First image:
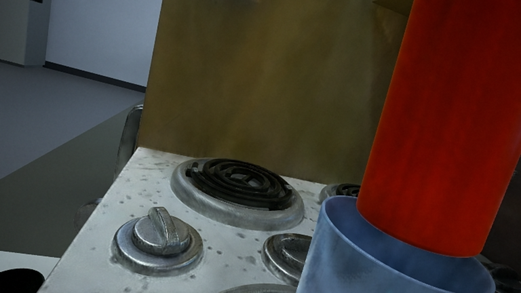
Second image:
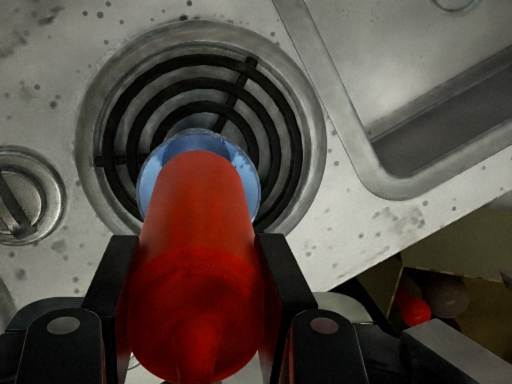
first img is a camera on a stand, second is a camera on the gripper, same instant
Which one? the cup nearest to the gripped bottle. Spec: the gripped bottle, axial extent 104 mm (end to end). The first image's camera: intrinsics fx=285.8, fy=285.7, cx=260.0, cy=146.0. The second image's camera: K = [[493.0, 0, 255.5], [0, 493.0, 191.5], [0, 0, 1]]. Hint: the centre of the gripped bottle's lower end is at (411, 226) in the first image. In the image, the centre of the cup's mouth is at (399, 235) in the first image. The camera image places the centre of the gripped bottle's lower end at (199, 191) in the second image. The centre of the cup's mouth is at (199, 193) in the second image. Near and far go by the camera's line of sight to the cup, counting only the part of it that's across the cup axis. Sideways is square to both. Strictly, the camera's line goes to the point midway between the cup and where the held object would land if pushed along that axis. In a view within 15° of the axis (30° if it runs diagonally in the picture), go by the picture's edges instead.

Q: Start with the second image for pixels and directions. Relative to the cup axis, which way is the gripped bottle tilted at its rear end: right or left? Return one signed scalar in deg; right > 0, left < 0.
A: -1

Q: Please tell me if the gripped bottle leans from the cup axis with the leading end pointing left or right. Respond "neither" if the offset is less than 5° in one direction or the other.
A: neither

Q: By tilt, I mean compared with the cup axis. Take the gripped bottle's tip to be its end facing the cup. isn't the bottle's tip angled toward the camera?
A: yes

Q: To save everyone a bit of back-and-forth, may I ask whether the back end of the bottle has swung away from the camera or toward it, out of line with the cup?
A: Away

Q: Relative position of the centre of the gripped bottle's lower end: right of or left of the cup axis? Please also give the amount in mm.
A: 0.1 mm left

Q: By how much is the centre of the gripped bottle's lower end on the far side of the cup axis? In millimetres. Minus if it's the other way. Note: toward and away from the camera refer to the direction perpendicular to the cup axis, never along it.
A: -2.1

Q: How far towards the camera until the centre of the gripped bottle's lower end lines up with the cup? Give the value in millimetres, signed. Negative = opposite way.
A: -2.1
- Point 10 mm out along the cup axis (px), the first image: (412, 205)
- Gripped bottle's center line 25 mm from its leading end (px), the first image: (439, 144)
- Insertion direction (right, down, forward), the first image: [-0.28, 0.93, 0.23]
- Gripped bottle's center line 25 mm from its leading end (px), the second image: (198, 217)
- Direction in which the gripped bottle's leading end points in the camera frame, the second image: [-0.10, -0.34, 0.93]
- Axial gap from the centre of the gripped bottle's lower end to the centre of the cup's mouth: 4.1 mm
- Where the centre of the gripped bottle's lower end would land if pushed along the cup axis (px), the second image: (199, 188)
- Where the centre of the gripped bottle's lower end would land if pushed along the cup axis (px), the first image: (406, 238)
